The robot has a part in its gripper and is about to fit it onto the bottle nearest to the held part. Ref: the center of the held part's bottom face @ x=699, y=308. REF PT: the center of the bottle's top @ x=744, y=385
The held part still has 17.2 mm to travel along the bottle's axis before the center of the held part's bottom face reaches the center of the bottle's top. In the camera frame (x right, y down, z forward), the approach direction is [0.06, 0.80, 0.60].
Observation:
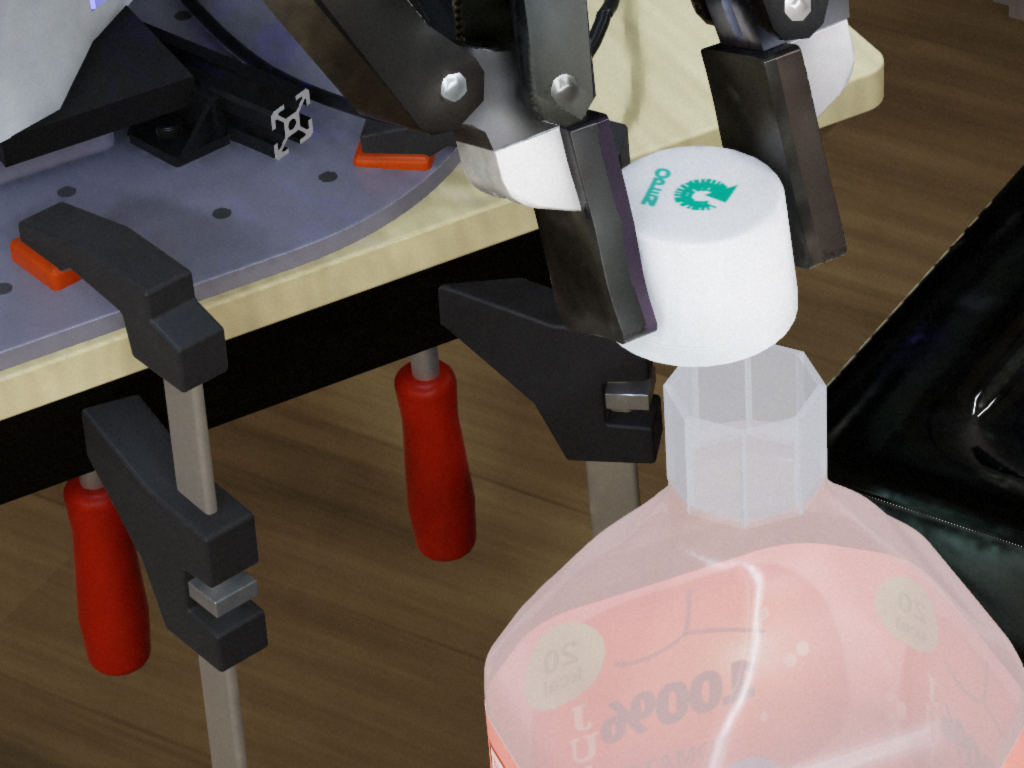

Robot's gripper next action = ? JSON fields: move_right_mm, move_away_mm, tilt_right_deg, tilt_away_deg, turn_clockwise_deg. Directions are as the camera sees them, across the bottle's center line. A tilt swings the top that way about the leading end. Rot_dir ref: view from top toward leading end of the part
{"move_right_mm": 7.1, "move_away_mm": 1.2, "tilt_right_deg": 0, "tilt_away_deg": 1, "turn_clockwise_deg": 0}
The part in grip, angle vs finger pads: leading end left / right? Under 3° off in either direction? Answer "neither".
neither
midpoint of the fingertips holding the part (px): x=703, y=296
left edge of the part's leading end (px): x=600, y=312
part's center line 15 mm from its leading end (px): x=696, y=235
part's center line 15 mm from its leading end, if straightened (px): x=696, y=234
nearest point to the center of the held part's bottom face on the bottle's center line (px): x=742, y=303
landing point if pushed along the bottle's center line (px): x=702, y=391
